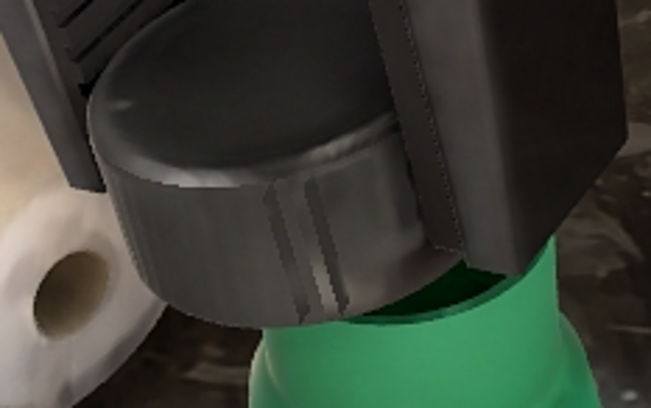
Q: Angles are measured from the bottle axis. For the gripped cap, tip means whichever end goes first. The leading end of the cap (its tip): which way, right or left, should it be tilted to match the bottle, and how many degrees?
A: Left, 5°
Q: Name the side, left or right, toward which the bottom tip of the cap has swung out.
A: right
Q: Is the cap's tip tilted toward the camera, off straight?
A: Yes.
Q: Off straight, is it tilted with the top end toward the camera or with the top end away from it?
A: Top away
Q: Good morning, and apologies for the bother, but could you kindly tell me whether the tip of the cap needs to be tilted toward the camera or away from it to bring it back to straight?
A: Away
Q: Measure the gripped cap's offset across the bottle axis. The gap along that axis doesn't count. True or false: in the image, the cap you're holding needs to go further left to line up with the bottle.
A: False
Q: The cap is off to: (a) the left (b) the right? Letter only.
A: a
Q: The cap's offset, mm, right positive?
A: -7.5 mm
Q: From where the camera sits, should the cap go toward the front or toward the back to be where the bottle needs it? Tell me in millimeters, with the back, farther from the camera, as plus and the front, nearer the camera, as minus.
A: -0.9 mm
